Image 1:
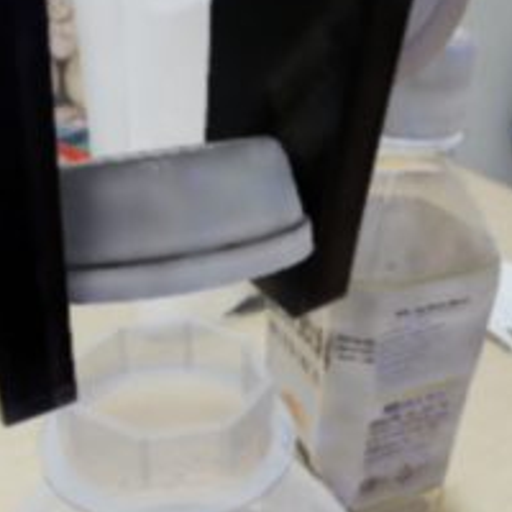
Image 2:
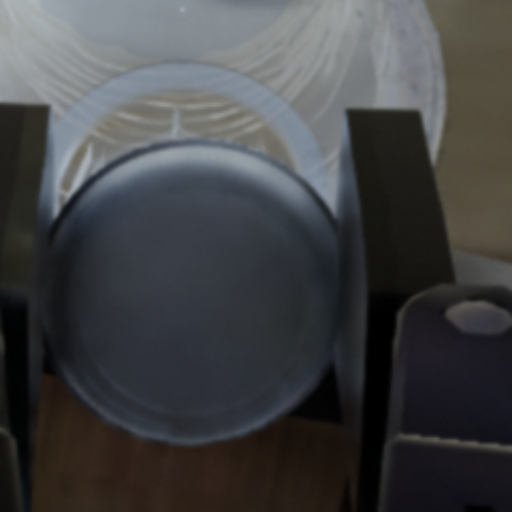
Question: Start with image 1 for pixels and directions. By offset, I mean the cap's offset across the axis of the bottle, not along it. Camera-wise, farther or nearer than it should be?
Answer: Farther

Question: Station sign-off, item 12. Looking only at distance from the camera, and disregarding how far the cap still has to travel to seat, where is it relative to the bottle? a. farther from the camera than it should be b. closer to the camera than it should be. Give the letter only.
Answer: a

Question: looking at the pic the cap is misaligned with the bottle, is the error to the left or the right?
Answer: to the right

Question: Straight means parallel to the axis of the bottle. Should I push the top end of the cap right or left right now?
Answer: Right

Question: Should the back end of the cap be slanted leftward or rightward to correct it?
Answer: It should be slanted rightward.

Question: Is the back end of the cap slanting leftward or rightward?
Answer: It slants leftward.

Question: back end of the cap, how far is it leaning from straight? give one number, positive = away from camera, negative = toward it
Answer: +15°

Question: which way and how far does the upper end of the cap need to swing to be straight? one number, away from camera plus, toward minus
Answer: -15°

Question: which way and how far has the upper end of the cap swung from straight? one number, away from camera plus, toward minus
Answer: +15°
